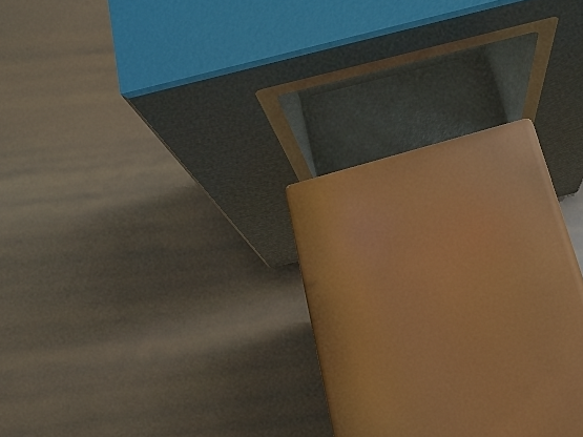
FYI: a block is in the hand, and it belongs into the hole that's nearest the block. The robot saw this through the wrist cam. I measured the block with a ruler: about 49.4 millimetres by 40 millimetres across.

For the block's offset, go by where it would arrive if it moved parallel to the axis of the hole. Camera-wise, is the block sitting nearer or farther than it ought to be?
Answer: farther

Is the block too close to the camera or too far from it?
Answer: Too far

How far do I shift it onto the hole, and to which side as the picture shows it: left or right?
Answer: 1.3 mm to the right

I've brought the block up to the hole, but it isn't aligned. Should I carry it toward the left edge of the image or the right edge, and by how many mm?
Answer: The right edge, 1.3 mm

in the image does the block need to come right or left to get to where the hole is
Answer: right
